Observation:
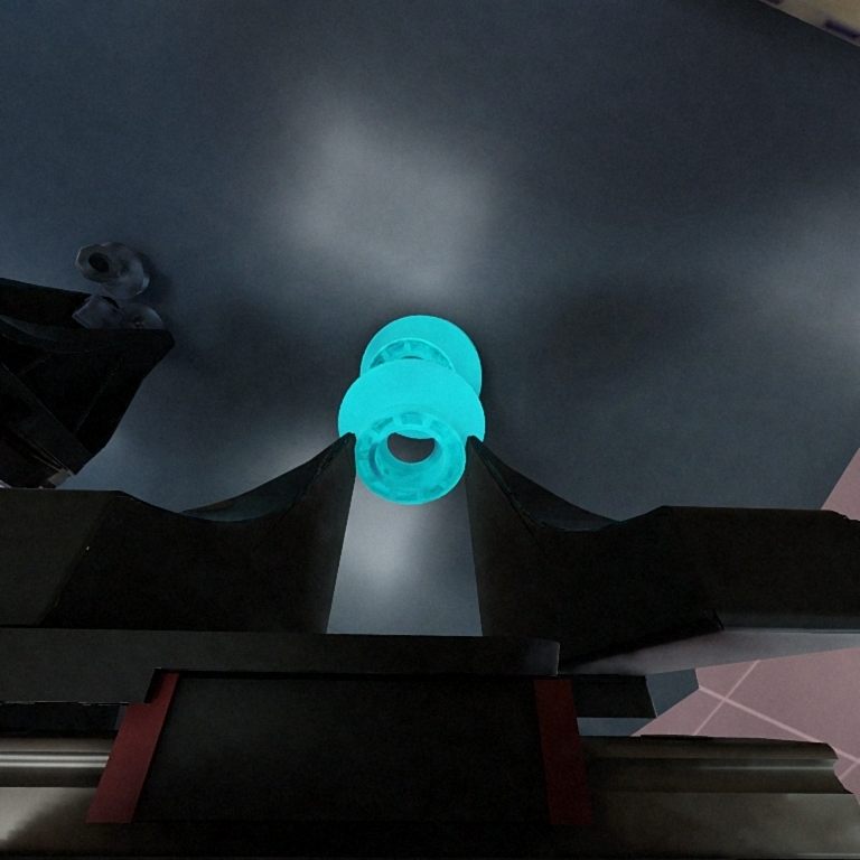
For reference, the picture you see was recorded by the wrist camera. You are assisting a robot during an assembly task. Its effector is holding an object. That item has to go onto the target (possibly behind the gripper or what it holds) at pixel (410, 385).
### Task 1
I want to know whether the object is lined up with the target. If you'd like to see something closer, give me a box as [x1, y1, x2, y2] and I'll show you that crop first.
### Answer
[220, 240, 530, 550]
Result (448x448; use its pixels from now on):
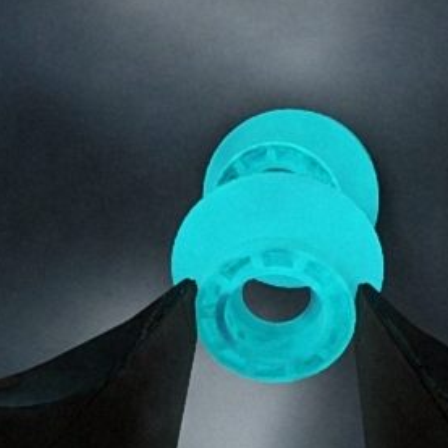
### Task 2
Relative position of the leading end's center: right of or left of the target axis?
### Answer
right
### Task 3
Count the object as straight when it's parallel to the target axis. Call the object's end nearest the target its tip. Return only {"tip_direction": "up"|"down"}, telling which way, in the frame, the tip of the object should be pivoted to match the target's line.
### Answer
{"tip_direction": "down"}
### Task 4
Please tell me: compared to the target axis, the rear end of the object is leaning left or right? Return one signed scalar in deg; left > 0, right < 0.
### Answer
-8.3
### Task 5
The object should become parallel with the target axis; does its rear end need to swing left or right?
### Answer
left
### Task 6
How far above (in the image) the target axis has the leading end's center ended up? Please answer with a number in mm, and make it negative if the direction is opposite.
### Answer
-17.0
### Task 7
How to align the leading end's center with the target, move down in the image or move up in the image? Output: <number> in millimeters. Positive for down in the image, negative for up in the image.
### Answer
-17.0
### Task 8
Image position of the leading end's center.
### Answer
(278, 272)
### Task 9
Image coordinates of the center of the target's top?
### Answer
(276, 210)
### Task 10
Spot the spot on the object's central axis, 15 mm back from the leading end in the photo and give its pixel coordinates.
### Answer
(276, 298)
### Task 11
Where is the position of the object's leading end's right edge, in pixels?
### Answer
(382, 268)
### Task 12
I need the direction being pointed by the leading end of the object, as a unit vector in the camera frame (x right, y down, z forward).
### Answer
[-0.01, -0.48, 0.88]
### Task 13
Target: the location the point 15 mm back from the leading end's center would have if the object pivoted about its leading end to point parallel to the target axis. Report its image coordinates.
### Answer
(267, 285)
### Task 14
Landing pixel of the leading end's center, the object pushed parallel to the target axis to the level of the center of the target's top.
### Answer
(284, 263)
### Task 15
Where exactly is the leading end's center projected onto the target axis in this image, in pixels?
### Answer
(268, 216)
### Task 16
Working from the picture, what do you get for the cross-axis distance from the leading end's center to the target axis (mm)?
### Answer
17.2 mm
